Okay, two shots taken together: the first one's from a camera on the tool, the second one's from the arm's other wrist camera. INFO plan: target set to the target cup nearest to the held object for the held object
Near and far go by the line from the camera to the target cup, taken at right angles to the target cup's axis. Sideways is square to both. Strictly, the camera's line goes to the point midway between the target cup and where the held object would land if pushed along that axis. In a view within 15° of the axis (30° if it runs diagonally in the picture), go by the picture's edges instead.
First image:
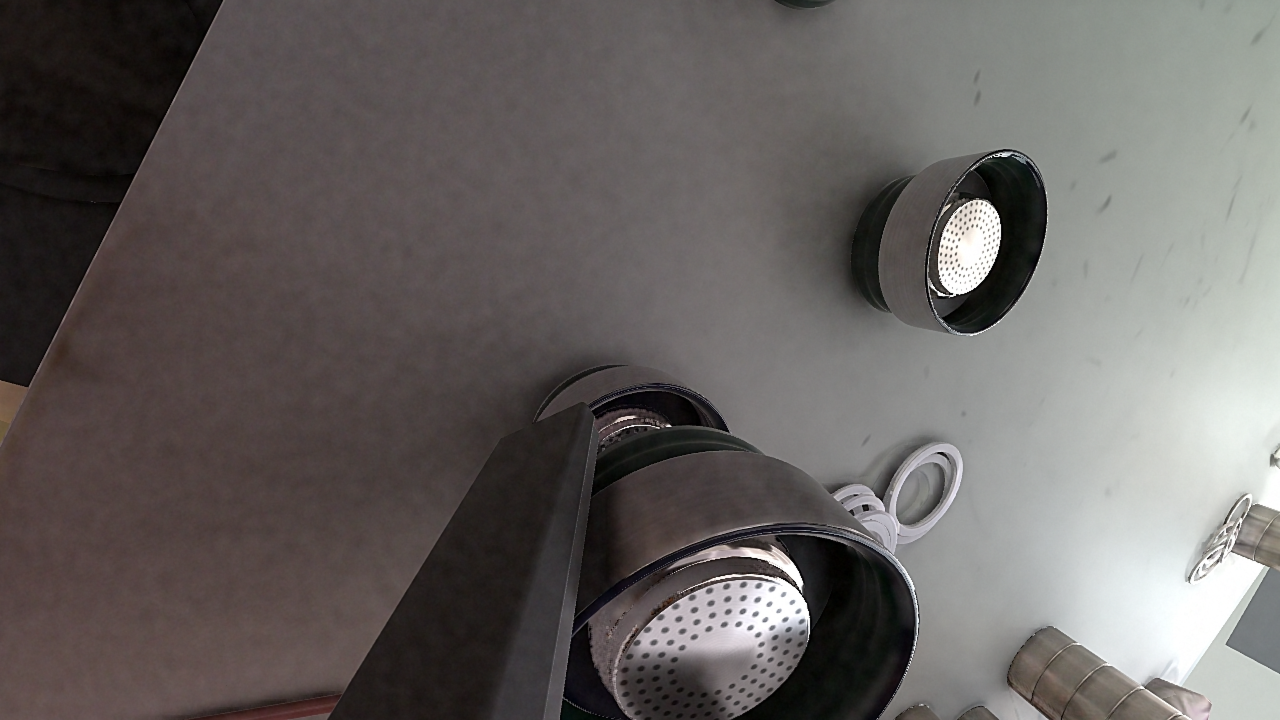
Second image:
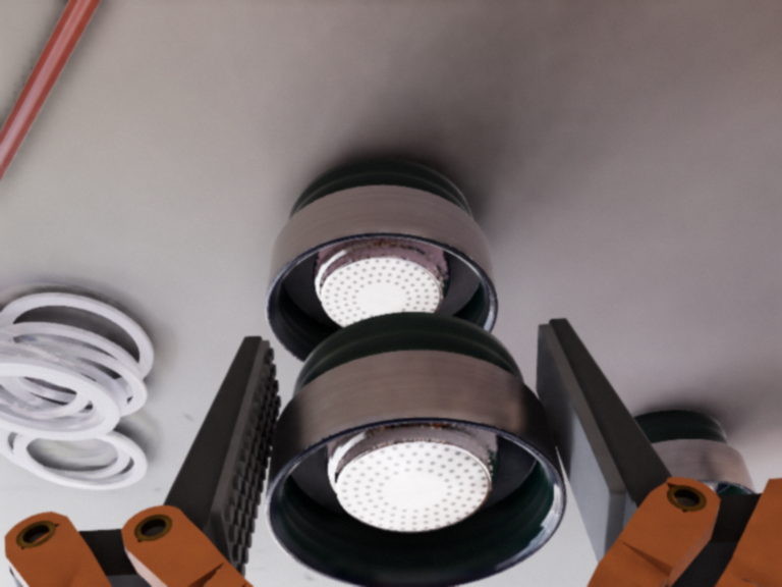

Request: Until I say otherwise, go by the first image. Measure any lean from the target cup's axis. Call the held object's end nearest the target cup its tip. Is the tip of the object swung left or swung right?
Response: It's swung right.
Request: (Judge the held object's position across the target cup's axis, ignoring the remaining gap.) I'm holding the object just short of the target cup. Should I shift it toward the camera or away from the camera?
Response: I should shift it away from the camera.
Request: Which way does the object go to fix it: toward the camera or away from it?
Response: Away from the camera, 7 mm.
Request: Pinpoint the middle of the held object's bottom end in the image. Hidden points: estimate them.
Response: (667, 535)
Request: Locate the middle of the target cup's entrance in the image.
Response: (642, 488)
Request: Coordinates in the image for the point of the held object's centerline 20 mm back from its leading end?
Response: (696, 608)
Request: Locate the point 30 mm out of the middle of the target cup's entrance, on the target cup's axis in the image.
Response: (687, 554)
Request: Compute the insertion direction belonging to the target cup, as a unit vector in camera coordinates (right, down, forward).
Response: [-0.36, -0.26, 0.90]
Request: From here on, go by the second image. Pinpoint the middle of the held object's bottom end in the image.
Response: (408, 394)
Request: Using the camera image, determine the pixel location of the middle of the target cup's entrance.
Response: (381, 317)
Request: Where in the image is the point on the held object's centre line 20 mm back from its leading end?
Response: (412, 455)
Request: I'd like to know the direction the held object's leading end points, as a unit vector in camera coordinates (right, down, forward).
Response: [-0.03, -0.64, 0.77]
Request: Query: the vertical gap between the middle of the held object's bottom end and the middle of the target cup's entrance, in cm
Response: 2.8
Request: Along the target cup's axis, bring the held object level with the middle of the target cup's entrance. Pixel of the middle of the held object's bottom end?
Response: (405, 312)
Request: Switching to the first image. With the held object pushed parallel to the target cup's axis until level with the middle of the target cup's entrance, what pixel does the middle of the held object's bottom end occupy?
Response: (628, 476)
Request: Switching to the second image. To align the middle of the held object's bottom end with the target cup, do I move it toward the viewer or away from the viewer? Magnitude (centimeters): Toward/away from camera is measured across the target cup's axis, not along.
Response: 0.2 cm away
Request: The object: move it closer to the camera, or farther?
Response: Farther
